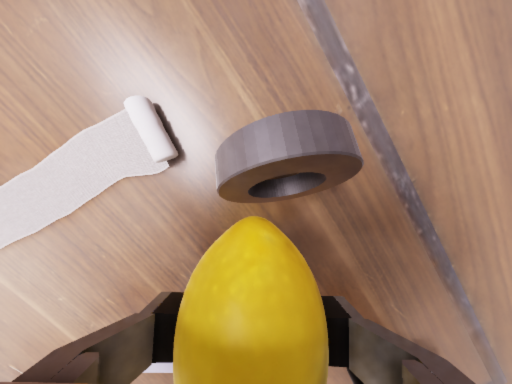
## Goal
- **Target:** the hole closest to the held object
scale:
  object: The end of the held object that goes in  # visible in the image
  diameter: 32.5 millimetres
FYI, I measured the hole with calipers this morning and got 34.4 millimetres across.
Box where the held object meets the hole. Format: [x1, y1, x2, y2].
[90, 74, 400, 384]
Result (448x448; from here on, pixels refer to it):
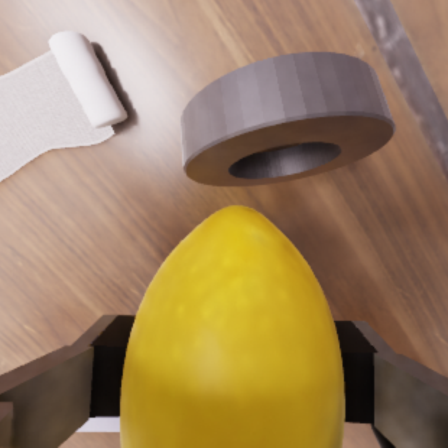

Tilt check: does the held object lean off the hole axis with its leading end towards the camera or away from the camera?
towards

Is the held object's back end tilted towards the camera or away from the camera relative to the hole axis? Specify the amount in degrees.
away, 11.3°

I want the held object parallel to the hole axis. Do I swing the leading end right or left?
left

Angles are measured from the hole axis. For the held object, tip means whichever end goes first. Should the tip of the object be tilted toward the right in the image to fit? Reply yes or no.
no

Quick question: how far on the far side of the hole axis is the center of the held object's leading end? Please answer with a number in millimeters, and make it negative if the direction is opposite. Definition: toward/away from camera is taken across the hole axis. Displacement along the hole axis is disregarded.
0.7

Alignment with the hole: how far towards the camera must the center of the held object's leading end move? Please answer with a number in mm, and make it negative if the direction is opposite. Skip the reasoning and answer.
0.7

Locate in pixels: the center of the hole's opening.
(283, 164)

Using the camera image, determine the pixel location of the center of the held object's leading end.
(237, 205)

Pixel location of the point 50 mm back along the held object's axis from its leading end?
(234, 374)

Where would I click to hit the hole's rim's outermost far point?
(280, 176)

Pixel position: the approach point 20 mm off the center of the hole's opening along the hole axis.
(296, 229)

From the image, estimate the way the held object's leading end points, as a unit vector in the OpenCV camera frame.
[0.02, -1.00, 0.05]

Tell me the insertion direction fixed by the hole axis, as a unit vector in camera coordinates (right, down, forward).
[-0.14, -0.96, 0.26]

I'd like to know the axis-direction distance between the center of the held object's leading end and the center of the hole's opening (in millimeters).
10.4 mm

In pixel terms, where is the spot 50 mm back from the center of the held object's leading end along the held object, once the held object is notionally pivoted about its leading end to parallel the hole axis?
(264, 403)

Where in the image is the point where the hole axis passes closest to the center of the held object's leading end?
(289, 197)

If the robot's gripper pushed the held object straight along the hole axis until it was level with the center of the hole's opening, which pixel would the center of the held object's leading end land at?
(233, 173)

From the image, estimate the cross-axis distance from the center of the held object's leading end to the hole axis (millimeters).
15.9 mm
